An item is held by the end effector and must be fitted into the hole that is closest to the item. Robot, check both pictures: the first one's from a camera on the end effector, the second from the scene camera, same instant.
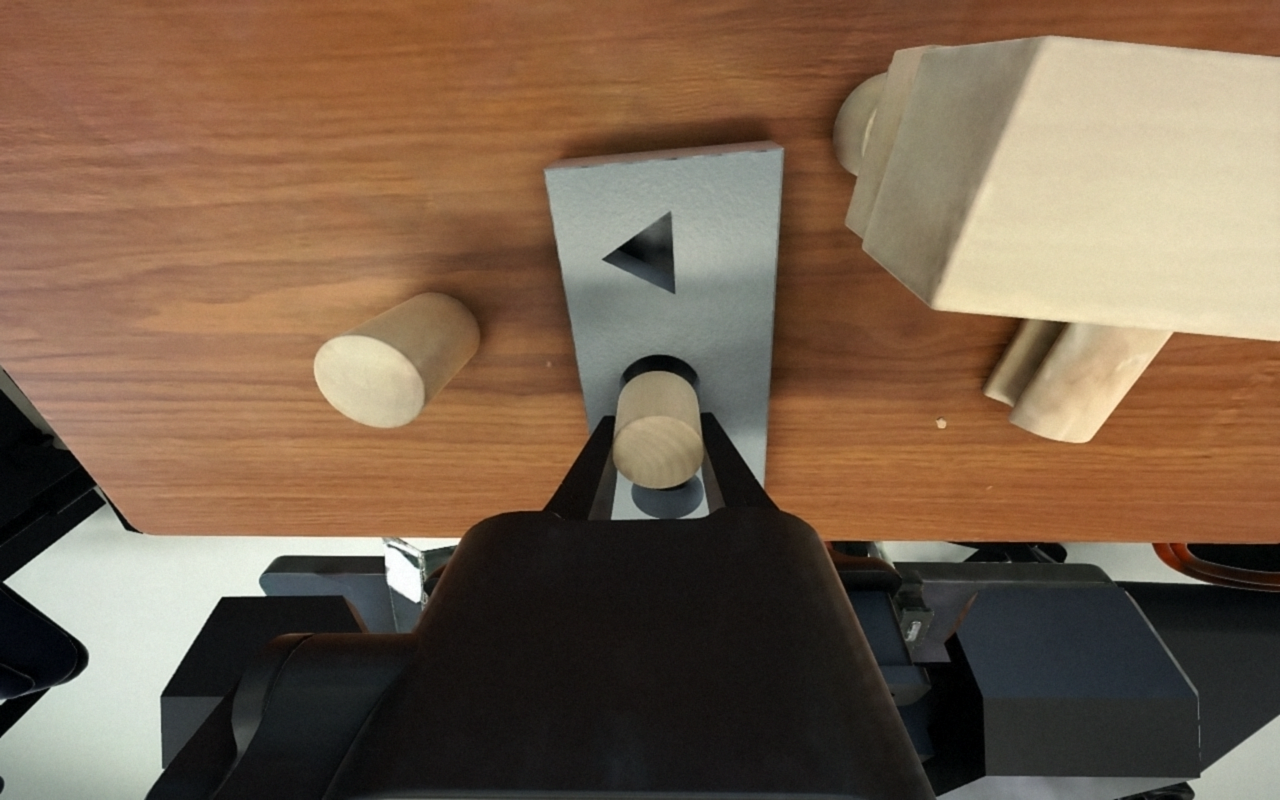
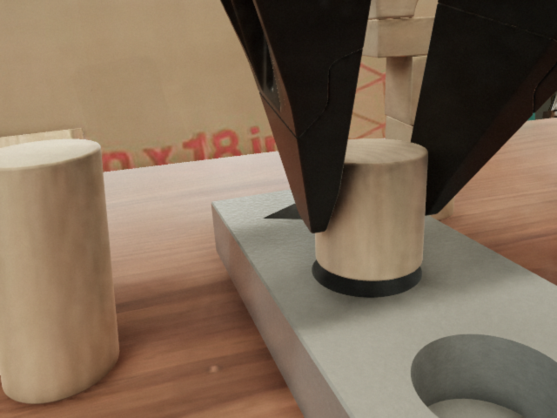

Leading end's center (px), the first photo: [657, 405]
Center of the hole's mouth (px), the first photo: [659, 391]
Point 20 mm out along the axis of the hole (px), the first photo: [659, 422]
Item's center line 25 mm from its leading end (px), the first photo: [658, 446]
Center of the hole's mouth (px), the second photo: [365, 268]
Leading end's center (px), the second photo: [368, 256]
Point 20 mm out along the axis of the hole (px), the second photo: [366, 202]
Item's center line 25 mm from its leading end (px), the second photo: [370, 168]
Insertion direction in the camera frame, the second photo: [0.05, 0.93, 0.35]
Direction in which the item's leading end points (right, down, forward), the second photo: [0.04, 0.94, 0.34]
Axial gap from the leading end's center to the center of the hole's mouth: 5 mm
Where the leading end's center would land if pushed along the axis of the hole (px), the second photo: [367, 273]
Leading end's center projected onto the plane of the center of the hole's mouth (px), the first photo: [658, 397]

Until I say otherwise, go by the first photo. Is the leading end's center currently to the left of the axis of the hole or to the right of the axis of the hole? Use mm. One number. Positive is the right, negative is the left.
-1

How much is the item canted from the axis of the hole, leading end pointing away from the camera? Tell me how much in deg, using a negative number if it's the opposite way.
1

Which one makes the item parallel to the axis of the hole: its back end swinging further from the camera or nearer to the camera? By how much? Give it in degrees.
Further, 1°

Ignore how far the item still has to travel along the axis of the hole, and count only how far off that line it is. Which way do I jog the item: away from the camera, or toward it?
toward
